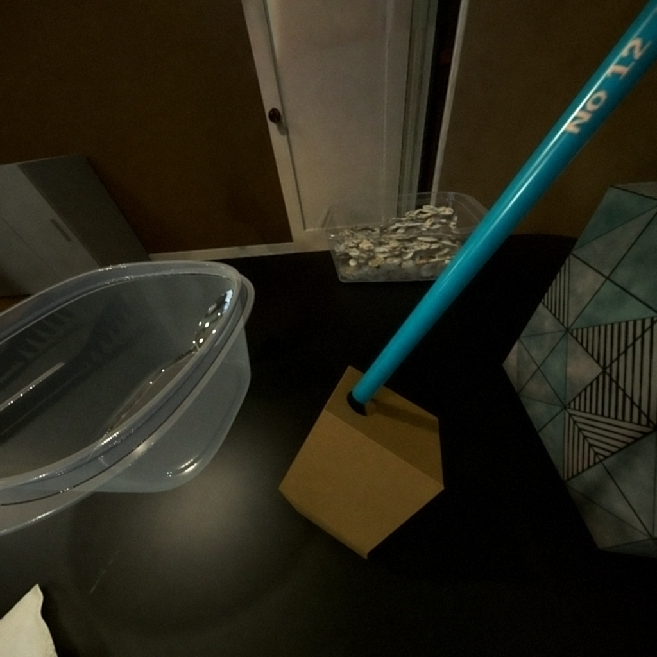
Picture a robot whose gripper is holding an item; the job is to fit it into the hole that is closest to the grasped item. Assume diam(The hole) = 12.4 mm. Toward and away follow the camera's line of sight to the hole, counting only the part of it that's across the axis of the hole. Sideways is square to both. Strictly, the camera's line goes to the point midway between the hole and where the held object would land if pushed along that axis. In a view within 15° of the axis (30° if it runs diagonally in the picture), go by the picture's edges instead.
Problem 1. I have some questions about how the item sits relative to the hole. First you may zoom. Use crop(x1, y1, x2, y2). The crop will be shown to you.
crop(320, 350, 420, 450)
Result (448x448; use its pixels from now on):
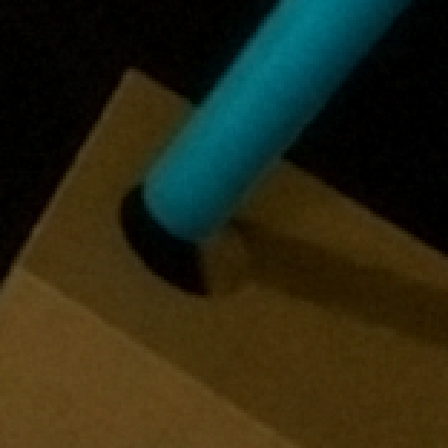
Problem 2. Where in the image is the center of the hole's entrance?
(183, 237)
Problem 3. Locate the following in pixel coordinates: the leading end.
(176, 211)
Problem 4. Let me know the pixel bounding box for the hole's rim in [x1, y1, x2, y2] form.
[118, 181, 247, 298]
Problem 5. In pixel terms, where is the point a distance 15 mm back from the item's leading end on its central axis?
(270, 93)
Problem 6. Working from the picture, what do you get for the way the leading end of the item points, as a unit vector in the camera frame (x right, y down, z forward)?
[-0.44, 0.76, 0.47]
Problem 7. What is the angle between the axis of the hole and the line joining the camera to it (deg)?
52
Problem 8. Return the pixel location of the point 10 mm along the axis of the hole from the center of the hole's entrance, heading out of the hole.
(237, 155)
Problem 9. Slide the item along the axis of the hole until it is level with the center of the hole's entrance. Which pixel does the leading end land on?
(169, 221)
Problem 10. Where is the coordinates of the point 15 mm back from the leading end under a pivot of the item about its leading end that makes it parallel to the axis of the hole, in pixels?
(258, 83)
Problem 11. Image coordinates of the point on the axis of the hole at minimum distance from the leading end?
(190, 226)
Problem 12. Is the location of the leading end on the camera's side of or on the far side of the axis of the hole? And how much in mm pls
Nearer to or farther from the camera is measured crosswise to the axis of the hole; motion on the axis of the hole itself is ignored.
0.5 mm to the far side
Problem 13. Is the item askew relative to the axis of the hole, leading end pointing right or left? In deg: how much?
4° left
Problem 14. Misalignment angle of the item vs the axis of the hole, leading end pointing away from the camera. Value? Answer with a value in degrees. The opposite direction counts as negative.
0
